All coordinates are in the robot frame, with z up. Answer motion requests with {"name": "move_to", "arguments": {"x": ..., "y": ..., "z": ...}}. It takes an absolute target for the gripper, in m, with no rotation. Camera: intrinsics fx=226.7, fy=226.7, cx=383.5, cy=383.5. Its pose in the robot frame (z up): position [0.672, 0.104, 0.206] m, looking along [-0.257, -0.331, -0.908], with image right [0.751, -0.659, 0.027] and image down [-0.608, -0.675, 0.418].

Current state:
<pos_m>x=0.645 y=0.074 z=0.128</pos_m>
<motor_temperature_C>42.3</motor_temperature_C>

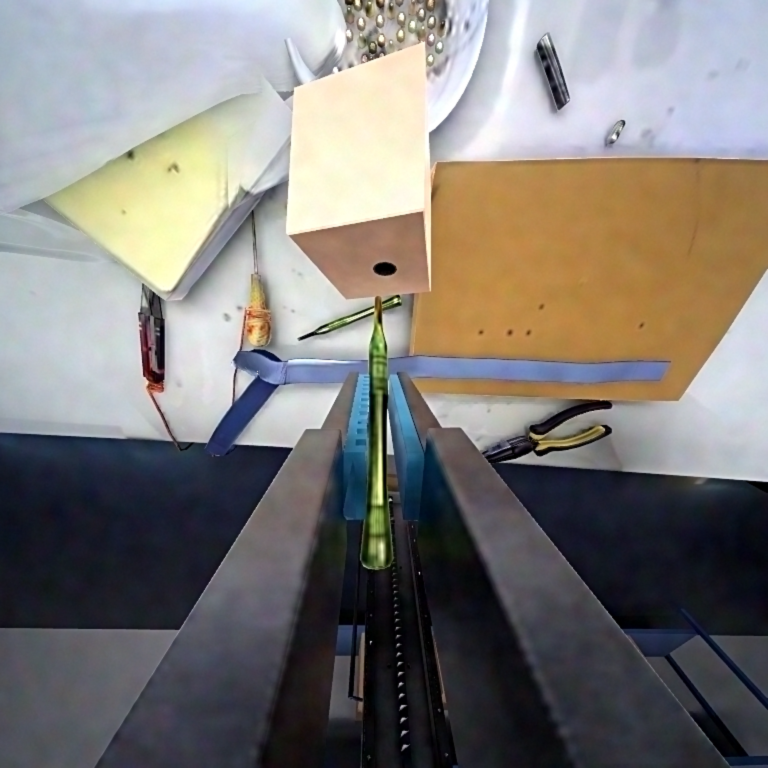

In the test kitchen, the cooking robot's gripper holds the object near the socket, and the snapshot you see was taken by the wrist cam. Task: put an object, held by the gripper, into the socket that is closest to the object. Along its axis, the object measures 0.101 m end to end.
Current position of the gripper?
x=0.645 y=0.074 z=0.128
